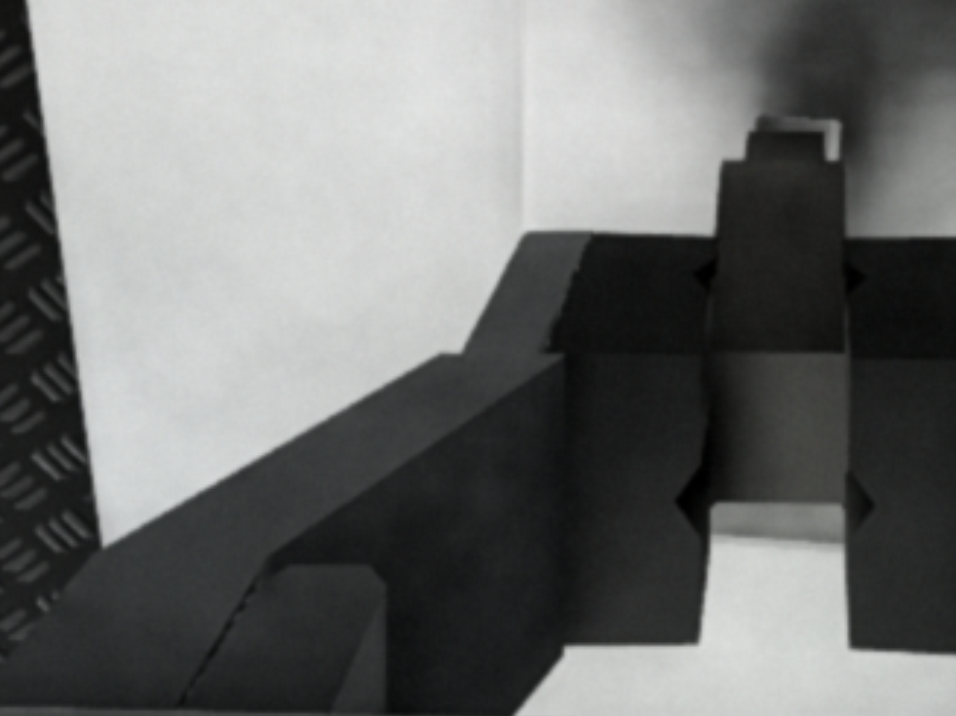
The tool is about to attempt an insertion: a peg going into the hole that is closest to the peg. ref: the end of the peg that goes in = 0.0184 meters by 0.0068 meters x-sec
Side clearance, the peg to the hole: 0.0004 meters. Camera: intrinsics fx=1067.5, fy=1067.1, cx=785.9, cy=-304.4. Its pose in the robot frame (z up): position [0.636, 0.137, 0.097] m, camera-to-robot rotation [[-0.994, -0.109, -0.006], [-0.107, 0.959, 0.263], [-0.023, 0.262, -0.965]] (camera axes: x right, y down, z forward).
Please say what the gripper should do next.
Swing the peg's tail end 16° away from the camera, pivoting on its leading end. Roll it 4° clockwise, as seen from its tail end. Then slide it straight in.
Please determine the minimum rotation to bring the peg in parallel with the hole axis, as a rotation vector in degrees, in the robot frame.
[-16, -2, 0]
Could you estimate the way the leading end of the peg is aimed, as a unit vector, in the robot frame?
[-0.03, 0.28, -0.96]
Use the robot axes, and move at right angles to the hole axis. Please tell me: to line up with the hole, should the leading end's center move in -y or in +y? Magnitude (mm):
0 mm
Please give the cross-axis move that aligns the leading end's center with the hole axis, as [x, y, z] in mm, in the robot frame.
[-0.4, 0.2, 0.0]
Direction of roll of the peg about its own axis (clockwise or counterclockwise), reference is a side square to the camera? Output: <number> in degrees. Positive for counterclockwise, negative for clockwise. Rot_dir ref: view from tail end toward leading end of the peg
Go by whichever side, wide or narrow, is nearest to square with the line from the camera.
+3
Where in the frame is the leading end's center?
(786,235)
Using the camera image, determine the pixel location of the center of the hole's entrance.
(791,209)
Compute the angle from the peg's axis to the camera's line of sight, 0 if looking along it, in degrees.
26
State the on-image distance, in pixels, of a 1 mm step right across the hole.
10.9
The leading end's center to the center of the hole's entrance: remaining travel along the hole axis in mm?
3 mm
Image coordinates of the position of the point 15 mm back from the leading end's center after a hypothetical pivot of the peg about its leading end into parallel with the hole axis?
(781,384)
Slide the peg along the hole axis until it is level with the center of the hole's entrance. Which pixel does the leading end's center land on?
(787,207)
